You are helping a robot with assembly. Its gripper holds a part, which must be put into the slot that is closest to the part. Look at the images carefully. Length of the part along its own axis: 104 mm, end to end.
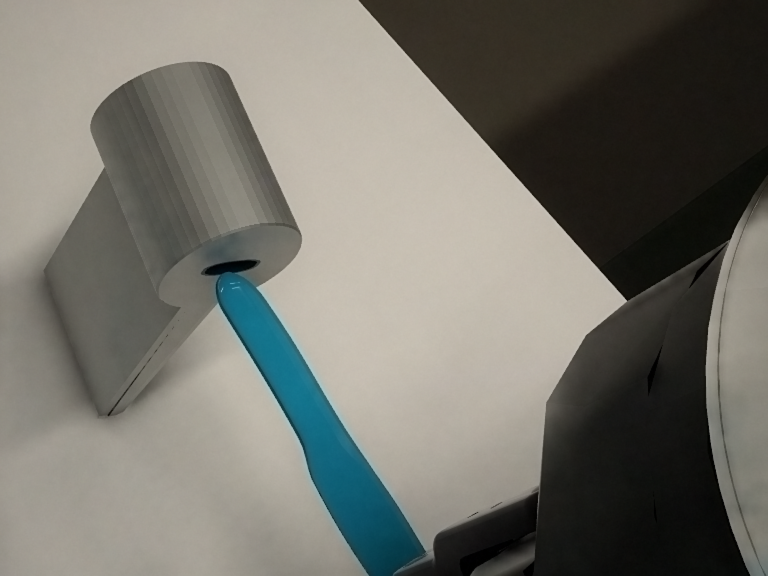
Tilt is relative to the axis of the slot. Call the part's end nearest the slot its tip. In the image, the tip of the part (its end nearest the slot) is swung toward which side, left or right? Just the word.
left
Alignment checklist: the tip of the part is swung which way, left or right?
left
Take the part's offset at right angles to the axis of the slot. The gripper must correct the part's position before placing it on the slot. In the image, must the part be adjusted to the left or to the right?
To the right
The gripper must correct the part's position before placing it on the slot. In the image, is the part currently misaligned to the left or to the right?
To the left
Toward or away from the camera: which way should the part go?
Away from the camera
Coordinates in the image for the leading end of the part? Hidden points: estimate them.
x=225, y=274
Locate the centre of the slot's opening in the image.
x=231, y=267
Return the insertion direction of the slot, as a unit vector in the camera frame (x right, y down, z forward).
[-0.40, -0.85, 0.35]
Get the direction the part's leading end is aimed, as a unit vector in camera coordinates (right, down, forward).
[-0.52, -0.79, 0.33]
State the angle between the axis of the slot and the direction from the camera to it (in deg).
66.8
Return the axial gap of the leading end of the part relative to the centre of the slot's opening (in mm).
2.0
